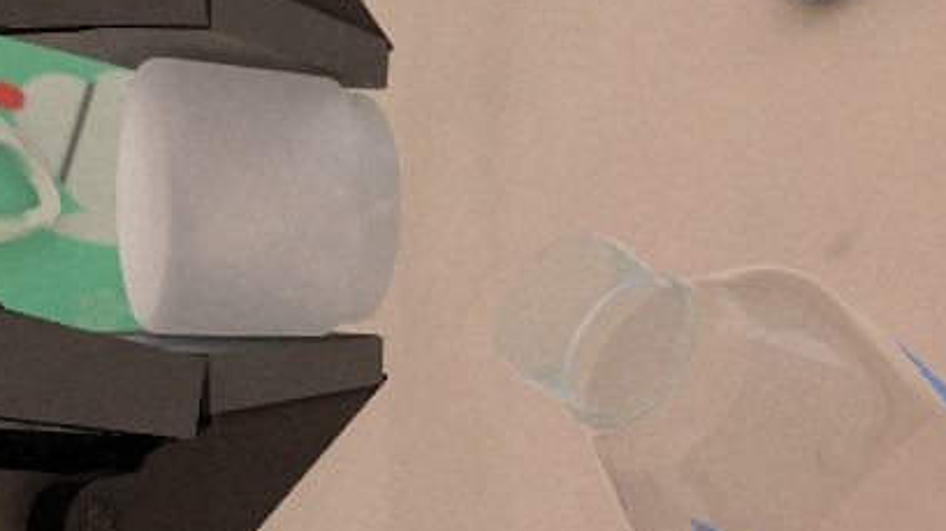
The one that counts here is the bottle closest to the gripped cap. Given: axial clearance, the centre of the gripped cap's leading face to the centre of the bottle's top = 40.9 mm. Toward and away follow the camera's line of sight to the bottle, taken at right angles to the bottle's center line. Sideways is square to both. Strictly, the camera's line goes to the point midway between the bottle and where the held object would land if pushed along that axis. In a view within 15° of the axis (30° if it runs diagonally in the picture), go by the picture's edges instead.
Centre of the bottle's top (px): (561, 305)
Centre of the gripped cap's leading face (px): (359, 210)
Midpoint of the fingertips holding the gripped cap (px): (284, 209)
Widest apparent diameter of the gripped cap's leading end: 230 px
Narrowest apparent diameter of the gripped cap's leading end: 79 px
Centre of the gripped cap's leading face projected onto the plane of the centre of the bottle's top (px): (581, 350)
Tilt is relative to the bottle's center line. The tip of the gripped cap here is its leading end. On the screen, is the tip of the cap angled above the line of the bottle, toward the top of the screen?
Yes
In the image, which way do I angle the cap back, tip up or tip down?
Tip down
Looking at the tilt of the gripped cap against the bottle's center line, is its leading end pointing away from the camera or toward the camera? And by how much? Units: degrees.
3° toward
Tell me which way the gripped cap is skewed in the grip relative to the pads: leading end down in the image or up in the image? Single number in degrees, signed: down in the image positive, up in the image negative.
0
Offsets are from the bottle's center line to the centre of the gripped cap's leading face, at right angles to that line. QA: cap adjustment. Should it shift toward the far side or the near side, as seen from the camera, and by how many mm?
Far side, 10.9 mm
